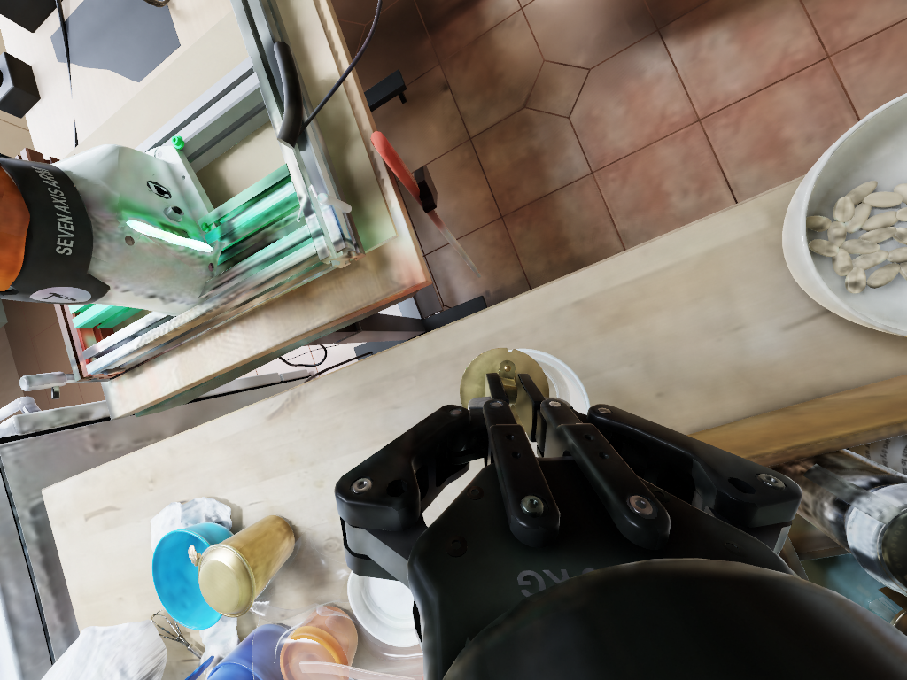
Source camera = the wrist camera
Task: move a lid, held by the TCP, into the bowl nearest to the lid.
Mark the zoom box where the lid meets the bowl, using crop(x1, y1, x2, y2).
crop(330, 230, 630, 530)
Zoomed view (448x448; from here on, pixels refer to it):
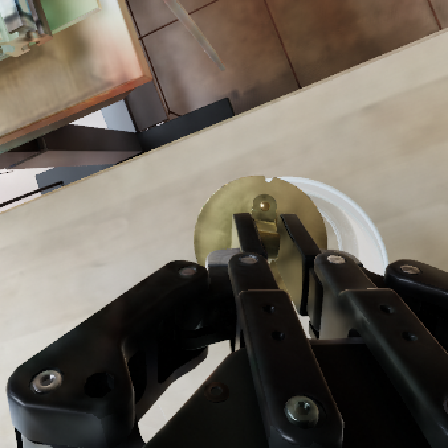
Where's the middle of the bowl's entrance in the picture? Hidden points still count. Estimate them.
(288, 280)
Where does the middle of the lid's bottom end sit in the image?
(259, 240)
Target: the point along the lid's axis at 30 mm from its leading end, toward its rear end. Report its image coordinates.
(264, 247)
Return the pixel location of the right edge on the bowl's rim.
(385, 287)
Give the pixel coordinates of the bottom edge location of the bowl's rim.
(287, 368)
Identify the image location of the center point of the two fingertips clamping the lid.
(261, 239)
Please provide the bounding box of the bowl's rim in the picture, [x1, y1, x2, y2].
[201, 192, 384, 368]
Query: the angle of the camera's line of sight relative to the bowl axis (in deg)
17°
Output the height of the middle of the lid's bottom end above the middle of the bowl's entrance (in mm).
9.8 mm
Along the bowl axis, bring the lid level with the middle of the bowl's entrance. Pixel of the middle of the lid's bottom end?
(260, 236)
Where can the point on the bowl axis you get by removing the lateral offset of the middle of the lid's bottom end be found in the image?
(287, 287)
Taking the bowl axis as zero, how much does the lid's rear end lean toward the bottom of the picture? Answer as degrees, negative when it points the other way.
-7
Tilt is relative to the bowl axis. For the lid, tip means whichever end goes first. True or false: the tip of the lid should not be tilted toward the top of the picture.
False
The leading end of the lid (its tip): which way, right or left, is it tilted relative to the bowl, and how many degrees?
Left, 8°
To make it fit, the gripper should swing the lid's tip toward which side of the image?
Right
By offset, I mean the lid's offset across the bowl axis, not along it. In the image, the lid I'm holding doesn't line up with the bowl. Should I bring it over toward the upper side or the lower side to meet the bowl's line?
lower
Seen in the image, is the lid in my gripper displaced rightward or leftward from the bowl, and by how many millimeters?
Leftward, 12.7 mm
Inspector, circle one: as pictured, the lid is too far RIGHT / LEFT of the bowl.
Left
